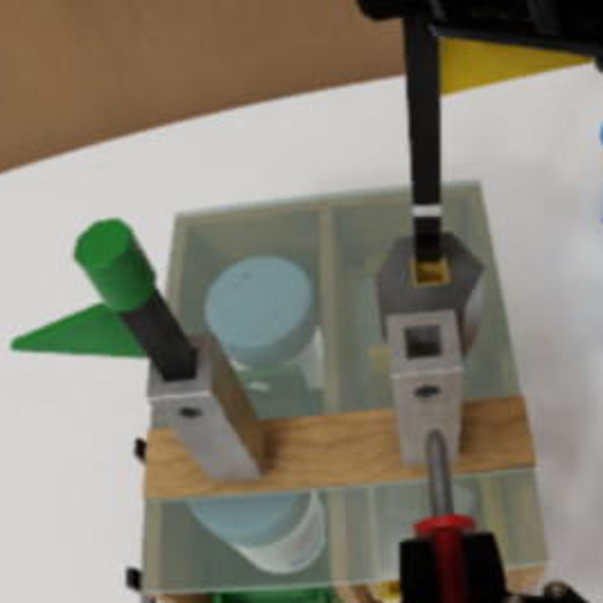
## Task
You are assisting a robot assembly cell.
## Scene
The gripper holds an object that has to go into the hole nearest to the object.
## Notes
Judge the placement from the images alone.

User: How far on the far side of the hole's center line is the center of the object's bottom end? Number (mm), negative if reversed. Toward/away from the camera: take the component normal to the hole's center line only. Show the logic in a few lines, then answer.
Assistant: Lower end at [428, 255], hole at [430, 270]
Gap along the axis ≈ 0.8 mm
Pushed straight in, it lands at [428, 257]
Its miss has a component of 13.3 px to the far side
Scale that way ≈ 2.24 px/mm
Offset = 13.3 / 2.24 = 5.9 mm
=> 5.9
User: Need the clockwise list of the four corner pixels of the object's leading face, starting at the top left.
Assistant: [417, 247], [439, 247], [440, 264], [417, 264]
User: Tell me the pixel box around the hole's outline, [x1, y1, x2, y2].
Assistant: [412, 256, 447, 284]
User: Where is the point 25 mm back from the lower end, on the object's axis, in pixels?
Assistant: [427, 207]
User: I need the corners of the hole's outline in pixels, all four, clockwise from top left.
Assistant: [412, 259], [443, 256], [447, 281], [416, 284]
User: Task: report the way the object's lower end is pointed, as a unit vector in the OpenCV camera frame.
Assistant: [0.05, 0.50, 0.86]
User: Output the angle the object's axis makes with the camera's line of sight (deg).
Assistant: 39
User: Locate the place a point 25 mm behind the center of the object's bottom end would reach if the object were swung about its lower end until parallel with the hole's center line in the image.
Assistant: [427, 208]
